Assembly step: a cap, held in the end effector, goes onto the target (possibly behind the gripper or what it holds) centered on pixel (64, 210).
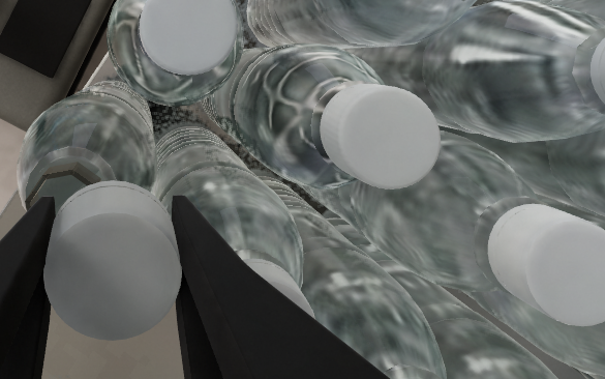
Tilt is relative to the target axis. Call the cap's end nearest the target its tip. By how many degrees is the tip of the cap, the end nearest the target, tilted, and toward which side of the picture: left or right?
7° to the left
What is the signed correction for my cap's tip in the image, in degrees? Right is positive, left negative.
7°
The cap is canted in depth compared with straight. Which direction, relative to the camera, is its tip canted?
Toward the camera
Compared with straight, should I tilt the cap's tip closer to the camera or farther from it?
Farther from the camera.
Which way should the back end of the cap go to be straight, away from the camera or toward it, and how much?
Toward the camera, 9 degrees.
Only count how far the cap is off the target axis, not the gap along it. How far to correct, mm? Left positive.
14 mm
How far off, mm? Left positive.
-14 mm
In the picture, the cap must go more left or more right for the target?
More left
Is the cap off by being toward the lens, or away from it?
Toward the lens, 7 mm.
